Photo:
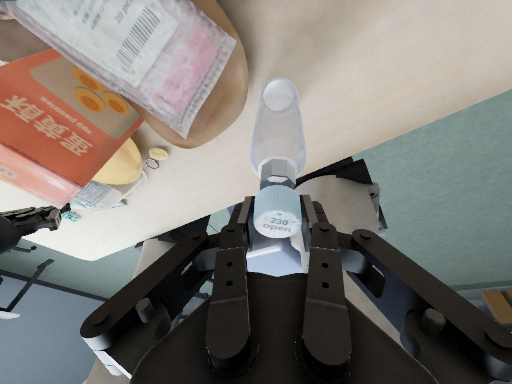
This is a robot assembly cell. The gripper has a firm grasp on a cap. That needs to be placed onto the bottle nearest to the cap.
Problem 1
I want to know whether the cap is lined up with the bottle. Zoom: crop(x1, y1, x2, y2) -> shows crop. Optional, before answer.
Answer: crop(230, 150, 330, 250)
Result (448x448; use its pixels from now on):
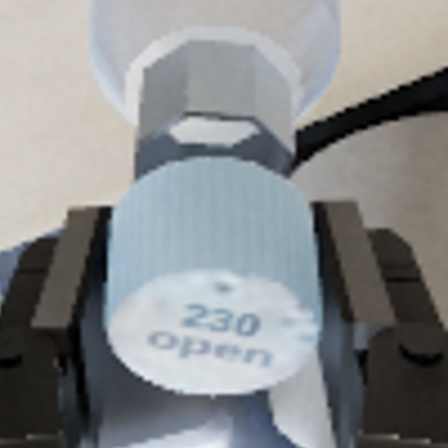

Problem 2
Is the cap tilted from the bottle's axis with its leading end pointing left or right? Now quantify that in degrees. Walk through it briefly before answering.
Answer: Leading end at [211, 229]
20 mm back along its center line: [212, 325]
If it were straight, that would be at [210, 330]
The difference has a component of 2.1 px right
At about 6.59 px/mm, that's 2.1 / 6.59 = 0.3 mm
Its rear end leans asin(0.3 / 20) = 1° that way, so its leading end points left
Answer: 1 degree left

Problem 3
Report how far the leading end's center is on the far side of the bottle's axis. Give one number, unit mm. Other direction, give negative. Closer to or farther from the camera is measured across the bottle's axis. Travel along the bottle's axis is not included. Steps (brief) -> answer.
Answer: Leading end at [211, 229], bottle at [211, 170]
Gap along the axis ≈ 8.9 mm
Pushed straight on, it lands at [211, 190]
Its miss has a component of 19.4 px to the far side
Scale that way ≈ 3.93 px/mm
Offset = 19.4 / 3.93 = 4.9 mm
Answer: 4.9

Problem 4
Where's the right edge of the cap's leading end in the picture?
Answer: [314, 230]

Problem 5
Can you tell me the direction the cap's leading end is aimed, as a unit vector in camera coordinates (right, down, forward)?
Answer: [0.07, -0.70, 0.71]

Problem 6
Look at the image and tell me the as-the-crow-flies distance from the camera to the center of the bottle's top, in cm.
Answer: 15.3 cm

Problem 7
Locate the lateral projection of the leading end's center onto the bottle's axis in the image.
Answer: [210, 210]
